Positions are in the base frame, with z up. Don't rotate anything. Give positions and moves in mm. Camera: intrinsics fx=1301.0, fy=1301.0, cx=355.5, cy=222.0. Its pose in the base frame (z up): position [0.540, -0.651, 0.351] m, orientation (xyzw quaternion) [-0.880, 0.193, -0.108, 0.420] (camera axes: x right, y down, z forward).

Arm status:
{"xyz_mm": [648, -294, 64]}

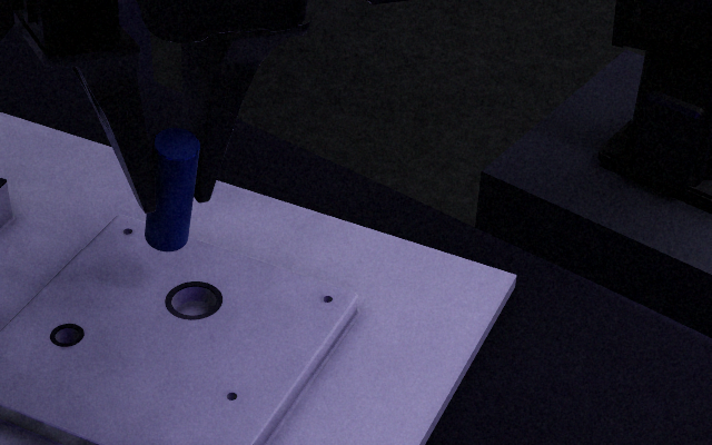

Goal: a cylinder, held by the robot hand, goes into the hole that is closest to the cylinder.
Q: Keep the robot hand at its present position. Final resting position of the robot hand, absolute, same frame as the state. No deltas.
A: [648, -294, 64]

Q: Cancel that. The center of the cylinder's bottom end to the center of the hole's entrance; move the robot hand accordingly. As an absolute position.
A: [655, -301, 36]
